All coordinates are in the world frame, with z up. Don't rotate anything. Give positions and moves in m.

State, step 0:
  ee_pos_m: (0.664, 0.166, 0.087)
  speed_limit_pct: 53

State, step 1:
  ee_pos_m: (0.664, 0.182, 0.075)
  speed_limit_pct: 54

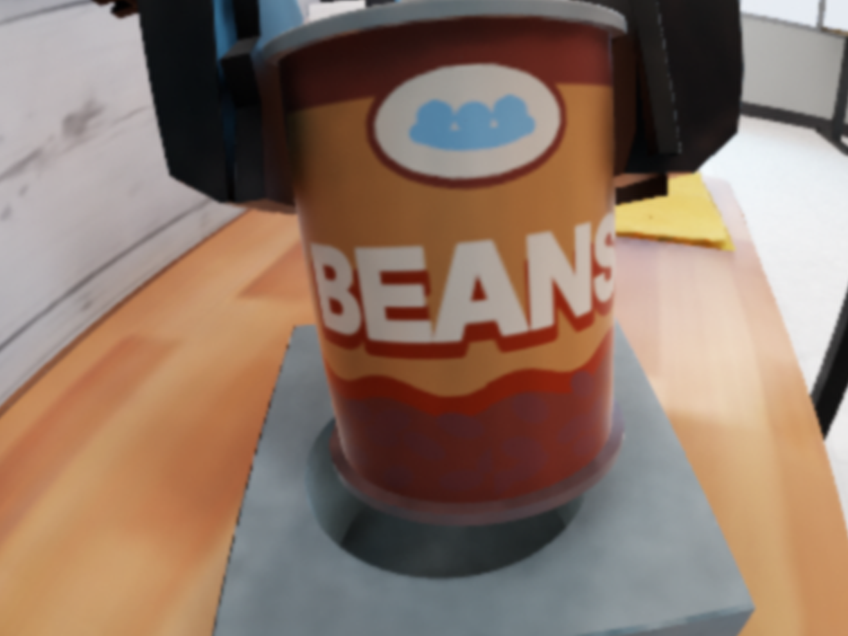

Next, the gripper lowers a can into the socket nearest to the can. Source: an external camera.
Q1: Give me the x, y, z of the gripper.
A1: (0.664, 0.182, 0.075)

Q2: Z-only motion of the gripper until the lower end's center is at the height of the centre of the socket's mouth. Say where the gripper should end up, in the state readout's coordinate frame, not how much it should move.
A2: (0.664, 0.182, 0.070)

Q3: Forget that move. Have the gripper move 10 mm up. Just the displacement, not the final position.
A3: (0.000, 0.000, 0.010)
